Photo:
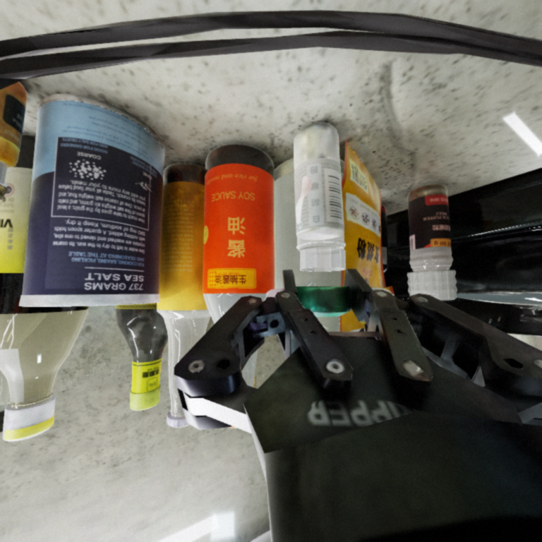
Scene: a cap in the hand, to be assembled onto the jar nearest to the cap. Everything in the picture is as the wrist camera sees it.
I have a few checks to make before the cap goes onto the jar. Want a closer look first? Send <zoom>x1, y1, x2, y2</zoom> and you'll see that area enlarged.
<zoom>290, 240, 390, 340</zoom>
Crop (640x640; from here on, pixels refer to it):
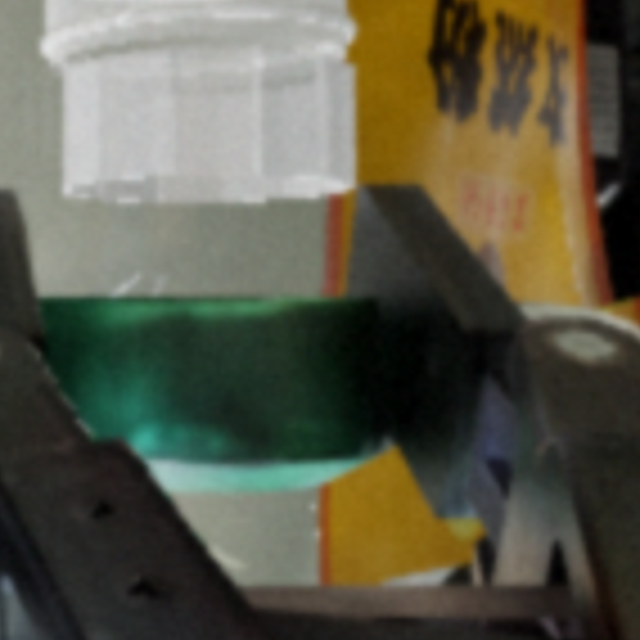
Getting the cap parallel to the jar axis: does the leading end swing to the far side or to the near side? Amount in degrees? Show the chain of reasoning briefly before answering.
If it were straight, the cap would be seen about 89° from end-on
It's seen about 91° from end-on
Its rear end leans 91 - 89 = 2° to the far side, so its leading end points to the near side
Answer: far side, 2°
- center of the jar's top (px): [202, 191]
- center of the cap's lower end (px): [189, 297]
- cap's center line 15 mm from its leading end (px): [192, 432]
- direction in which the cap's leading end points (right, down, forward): [-0.01, -1.00, 0.06]
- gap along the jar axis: 13.7 mm
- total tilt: 2°
